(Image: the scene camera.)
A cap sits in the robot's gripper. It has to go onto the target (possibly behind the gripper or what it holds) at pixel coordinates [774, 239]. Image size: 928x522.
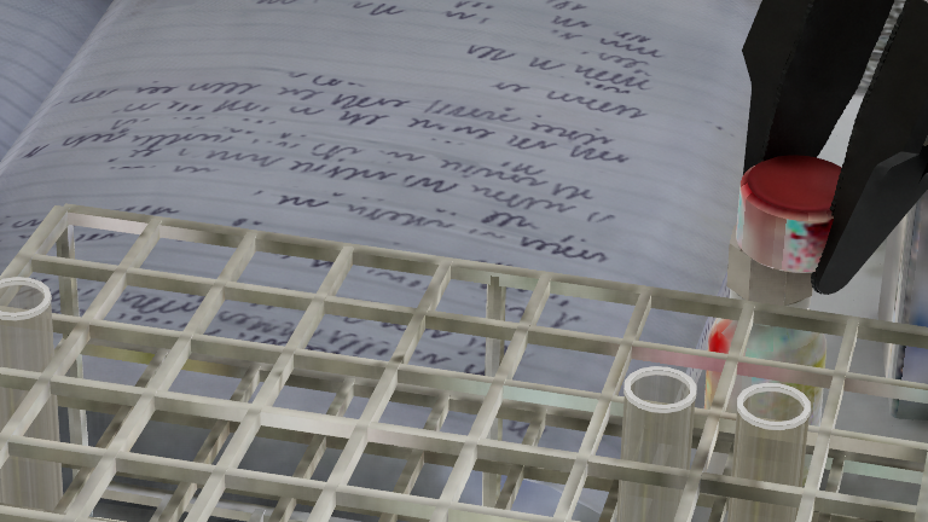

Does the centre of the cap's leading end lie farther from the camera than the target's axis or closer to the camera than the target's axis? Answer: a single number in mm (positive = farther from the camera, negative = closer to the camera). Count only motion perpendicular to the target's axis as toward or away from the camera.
-9.0
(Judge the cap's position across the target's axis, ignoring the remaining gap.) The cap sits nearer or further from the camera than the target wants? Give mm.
Nearer, 9.0 mm.
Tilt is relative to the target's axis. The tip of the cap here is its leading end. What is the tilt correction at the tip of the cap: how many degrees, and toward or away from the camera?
2° toward the camera
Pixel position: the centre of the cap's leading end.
(795, 241)
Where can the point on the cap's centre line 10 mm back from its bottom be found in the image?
(800, 196)
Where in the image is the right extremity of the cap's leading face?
(856, 247)
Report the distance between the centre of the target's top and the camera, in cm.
55.1 cm
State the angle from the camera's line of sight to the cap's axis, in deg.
58
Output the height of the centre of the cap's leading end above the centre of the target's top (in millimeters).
5.1
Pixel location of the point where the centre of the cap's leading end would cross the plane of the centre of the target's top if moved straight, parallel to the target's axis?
(794, 264)
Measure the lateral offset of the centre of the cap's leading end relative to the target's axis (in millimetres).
9.9
